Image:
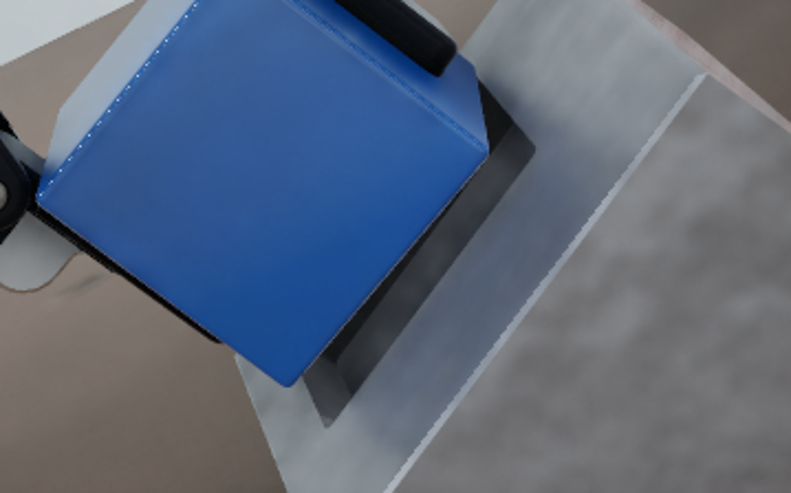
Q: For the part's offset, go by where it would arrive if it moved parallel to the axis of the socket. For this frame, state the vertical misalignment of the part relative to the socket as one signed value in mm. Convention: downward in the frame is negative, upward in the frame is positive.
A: +0.9 mm

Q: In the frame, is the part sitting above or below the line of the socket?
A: Above

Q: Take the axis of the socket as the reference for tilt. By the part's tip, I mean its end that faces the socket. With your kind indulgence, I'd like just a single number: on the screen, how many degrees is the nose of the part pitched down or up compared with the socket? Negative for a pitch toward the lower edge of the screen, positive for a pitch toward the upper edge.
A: -3°

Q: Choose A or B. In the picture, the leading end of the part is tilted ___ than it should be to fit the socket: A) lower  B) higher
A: A

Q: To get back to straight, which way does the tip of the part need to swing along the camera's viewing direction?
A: Away from the camera

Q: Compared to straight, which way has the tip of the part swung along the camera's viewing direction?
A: Toward the camera

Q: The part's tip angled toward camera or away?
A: toward
